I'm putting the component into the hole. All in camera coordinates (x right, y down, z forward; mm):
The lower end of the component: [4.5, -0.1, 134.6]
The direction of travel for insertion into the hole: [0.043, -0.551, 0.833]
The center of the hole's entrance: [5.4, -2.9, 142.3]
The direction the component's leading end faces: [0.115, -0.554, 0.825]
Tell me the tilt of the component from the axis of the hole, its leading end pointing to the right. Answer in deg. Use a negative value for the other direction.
4
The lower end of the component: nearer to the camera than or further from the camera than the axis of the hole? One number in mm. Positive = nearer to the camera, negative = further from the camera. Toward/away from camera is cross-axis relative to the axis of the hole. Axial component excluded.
1.9
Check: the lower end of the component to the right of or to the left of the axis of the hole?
Left
